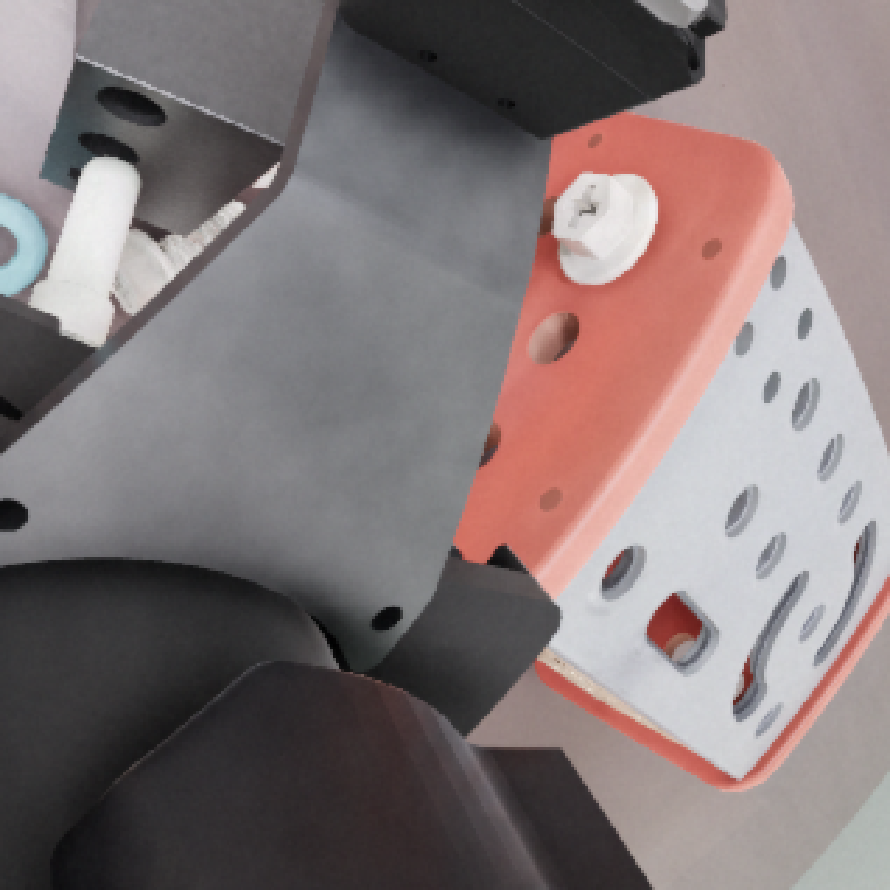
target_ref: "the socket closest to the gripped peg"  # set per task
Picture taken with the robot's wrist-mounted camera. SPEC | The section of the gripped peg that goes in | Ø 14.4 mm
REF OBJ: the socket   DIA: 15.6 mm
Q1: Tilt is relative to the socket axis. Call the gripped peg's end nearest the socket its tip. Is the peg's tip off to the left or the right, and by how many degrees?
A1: The left, 4°

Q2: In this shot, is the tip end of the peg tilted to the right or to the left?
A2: It's tilted to the left.
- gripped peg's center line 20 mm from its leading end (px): (92, 239)

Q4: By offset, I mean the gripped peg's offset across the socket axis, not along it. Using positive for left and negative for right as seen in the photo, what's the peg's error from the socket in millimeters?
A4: -3.1 mm

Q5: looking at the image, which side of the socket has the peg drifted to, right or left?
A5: right
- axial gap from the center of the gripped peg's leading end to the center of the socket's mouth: 3.1 mm
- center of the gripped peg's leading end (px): (114, 169)
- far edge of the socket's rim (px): (105, 159)
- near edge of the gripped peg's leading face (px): (120, 155)
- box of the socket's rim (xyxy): [78, 132, 139, 164]
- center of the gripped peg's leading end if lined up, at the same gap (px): (104, 160)
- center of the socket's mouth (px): (108, 149)

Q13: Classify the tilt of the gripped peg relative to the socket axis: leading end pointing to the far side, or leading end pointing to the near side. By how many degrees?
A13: 13° to the far side

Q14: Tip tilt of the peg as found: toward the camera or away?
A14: As found, the tip is tilted 13° away from the camera.
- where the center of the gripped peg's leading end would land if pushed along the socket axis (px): (119, 158)

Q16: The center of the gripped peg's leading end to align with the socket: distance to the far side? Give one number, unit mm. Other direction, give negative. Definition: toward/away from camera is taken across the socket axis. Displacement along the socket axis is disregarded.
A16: -3.3

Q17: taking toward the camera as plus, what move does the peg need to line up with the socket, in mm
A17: +3.3 mm
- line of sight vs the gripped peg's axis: 58°
